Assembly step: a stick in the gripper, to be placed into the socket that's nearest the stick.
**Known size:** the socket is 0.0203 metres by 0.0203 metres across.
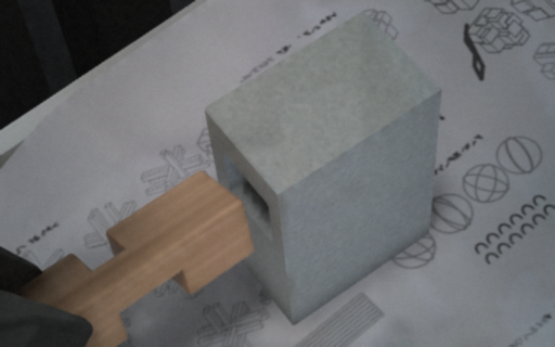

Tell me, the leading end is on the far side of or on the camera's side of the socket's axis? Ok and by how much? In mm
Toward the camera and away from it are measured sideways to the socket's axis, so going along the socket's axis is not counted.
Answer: 1.7 mm to the camera's side

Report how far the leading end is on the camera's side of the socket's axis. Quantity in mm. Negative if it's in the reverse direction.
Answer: 1.7

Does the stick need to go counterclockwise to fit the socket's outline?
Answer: No

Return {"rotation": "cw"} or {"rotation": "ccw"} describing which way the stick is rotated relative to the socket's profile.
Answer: {"rotation": "ccw"}

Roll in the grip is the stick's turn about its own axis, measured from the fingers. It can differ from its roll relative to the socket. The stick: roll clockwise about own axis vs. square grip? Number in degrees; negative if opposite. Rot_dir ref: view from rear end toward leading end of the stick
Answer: -15

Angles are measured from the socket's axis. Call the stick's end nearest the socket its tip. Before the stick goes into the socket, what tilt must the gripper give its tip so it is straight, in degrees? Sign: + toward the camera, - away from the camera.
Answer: +7°

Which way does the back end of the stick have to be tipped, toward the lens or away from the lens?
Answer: Away from the lens

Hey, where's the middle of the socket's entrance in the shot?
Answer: (248, 198)

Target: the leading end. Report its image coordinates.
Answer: (228, 209)

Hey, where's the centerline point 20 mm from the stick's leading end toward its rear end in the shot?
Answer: (167, 250)

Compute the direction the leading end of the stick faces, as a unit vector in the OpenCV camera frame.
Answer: [0.77, -0.51, 0.39]

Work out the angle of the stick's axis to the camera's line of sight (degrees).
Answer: 70

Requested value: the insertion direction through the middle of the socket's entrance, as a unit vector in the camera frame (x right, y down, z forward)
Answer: [0.81, -0.52, 0.27]

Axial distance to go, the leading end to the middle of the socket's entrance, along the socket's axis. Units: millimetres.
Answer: 6.5 mm

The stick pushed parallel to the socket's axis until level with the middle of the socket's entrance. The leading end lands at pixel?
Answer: (249, 196)

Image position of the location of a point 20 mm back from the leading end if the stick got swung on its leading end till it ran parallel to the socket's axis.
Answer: (164, 250)
